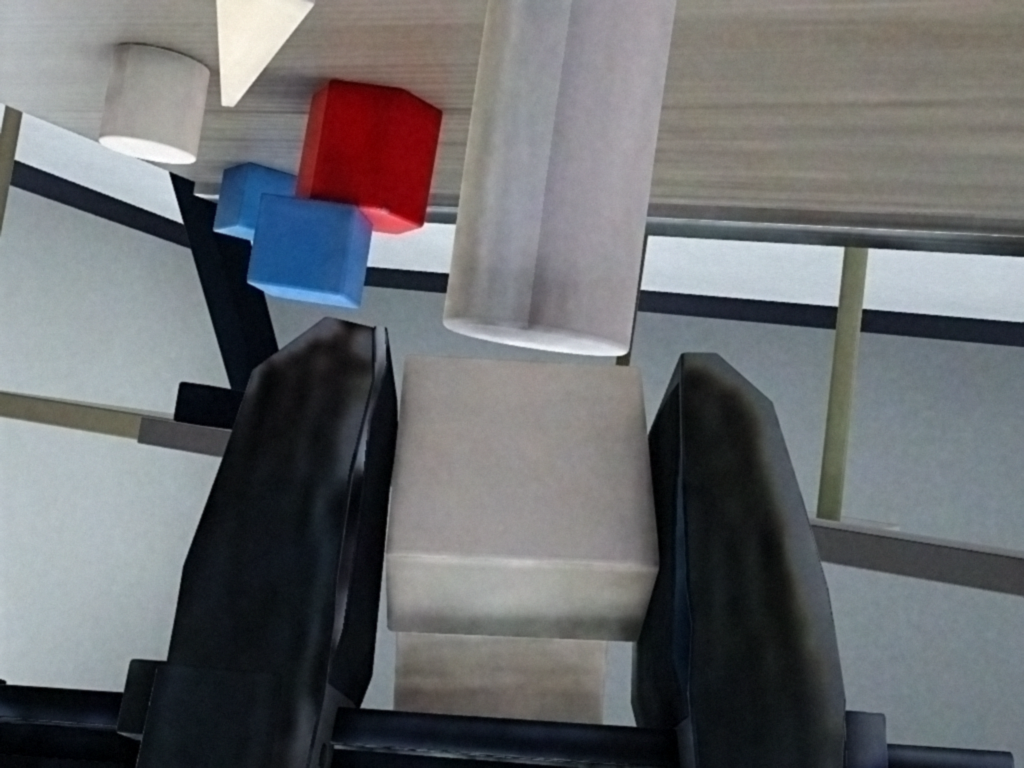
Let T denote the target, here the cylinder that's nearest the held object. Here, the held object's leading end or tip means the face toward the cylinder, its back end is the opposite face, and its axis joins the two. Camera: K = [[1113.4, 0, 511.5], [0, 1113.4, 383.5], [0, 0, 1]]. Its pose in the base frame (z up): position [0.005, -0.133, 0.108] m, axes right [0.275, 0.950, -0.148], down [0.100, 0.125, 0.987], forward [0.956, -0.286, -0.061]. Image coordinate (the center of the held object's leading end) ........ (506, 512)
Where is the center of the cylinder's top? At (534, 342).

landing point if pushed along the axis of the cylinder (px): (534, 329)
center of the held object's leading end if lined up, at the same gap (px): (510, 506)
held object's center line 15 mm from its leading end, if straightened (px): (490, 619)
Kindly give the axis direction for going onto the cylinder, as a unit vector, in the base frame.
[0.00, 0.00, -1.00]
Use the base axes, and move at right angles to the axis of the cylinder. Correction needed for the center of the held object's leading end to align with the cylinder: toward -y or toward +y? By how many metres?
-y, 0.0045 m
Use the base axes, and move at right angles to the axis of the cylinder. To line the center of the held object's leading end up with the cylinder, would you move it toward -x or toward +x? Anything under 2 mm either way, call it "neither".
+x
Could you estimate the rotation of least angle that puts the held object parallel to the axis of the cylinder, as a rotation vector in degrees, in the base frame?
[18, 36, 0]
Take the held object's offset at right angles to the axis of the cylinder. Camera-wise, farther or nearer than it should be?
Nearer
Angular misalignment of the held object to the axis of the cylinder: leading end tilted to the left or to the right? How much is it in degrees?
left, 6 degrees
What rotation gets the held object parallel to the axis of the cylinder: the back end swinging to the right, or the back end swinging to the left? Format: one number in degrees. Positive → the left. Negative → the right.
+6
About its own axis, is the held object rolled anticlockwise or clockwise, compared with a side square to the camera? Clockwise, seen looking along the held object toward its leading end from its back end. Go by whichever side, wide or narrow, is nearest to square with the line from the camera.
clockwise
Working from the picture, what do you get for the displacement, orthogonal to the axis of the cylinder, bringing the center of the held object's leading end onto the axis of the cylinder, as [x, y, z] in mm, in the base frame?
[17.2, -4.5, 0.0]
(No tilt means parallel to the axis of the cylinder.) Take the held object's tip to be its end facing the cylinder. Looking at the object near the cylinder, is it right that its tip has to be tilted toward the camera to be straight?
Yes
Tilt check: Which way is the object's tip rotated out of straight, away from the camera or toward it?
The tip is rotated 40° away from the camera.
